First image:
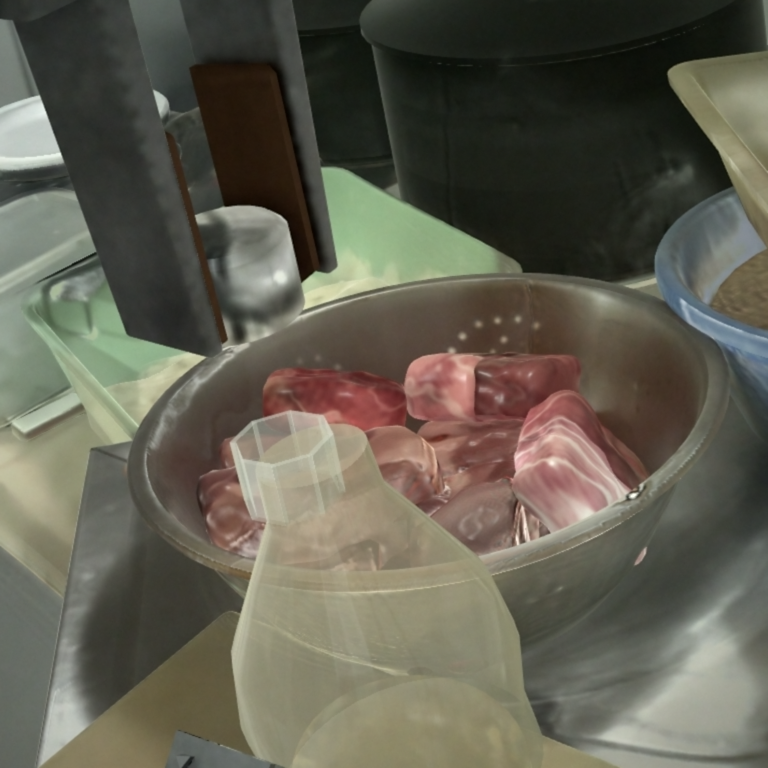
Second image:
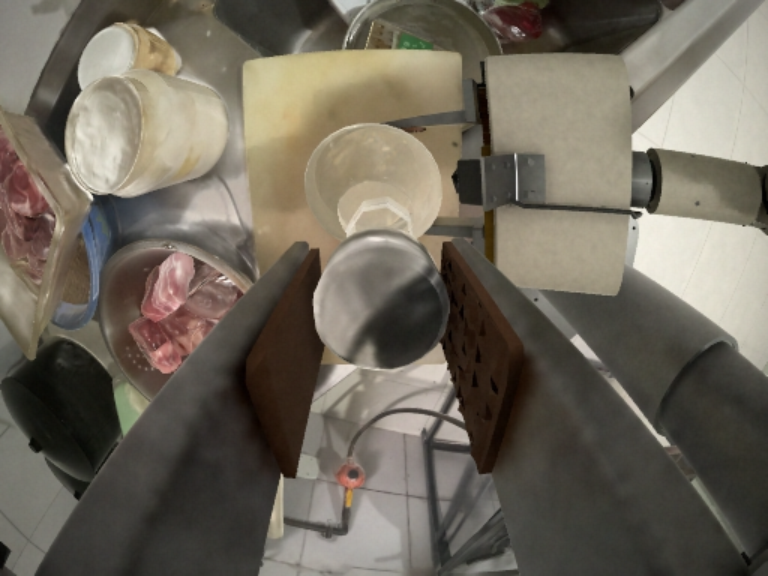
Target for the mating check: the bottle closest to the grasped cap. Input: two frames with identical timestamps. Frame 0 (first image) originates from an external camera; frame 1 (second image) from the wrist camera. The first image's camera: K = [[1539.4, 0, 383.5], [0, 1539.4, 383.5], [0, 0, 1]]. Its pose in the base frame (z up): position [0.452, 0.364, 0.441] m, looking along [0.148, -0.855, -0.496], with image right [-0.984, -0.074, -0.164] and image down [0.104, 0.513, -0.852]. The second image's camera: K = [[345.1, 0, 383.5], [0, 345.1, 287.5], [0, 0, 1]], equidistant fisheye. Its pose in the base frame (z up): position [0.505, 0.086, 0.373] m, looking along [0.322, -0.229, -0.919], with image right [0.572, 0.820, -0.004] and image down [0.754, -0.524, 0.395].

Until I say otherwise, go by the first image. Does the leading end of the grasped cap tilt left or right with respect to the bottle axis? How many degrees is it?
Right, 1°
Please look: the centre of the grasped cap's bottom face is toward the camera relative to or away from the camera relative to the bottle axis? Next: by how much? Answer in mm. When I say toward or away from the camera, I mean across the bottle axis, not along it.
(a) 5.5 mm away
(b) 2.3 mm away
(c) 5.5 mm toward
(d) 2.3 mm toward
b
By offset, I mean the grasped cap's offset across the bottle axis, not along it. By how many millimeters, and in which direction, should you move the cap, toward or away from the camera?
2.3 mm toward the camera
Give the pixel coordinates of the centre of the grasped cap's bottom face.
(239, 312)
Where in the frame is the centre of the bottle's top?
(280, 437)
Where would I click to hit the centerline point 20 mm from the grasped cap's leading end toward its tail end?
(218, 232)
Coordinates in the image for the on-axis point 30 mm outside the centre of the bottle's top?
(254, 325)
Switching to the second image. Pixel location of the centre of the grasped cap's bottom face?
(380, 282)
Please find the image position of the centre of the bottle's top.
(380, 237)
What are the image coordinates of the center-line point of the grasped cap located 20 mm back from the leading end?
(381, 319)
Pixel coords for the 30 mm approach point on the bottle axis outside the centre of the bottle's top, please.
(379, 266)
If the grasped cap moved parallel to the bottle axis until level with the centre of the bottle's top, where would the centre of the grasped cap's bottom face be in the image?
(382, 247)
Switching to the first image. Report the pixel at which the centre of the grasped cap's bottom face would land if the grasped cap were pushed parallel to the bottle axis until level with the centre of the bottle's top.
(268, 435)
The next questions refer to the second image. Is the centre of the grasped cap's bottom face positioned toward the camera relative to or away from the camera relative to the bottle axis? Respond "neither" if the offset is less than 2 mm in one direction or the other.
Away
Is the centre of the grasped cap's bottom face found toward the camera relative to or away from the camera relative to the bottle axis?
Away
